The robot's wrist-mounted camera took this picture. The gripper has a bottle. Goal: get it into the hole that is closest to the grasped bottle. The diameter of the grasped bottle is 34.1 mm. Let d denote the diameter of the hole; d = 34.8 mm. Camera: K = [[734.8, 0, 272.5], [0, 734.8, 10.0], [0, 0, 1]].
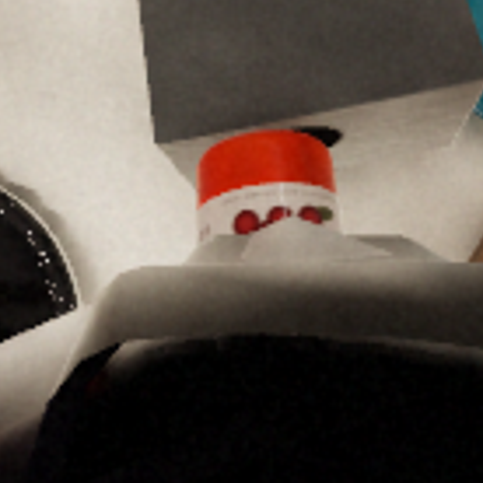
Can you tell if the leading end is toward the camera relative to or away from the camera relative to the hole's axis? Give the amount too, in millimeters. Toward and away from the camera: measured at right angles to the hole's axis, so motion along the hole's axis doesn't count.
Hard to tell from this view: probably between 21.0 mm toward and 5.0 mm toward. I'd look again from closer, or from another side.
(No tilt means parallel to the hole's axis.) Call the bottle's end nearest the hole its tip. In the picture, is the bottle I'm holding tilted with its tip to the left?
No
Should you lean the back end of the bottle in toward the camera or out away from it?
away
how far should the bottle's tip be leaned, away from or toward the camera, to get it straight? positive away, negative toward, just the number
-9.6°
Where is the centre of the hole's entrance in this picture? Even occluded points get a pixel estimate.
[280, 147]
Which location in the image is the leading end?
[263, 154]
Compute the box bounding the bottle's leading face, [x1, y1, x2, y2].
[199, 125, 326, 178]
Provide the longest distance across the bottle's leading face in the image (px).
128 px
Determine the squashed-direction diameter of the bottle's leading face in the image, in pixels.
52 px
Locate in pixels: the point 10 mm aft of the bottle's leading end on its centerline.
[266, 192]
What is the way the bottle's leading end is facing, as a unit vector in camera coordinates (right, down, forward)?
[-0.10, -0.82, 0.57]
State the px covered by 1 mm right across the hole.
3.6
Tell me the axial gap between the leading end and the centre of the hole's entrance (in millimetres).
5.7 mm
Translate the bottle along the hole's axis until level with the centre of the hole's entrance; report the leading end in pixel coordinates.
[259, 132]
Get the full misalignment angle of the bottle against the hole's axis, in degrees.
10.5 degrees
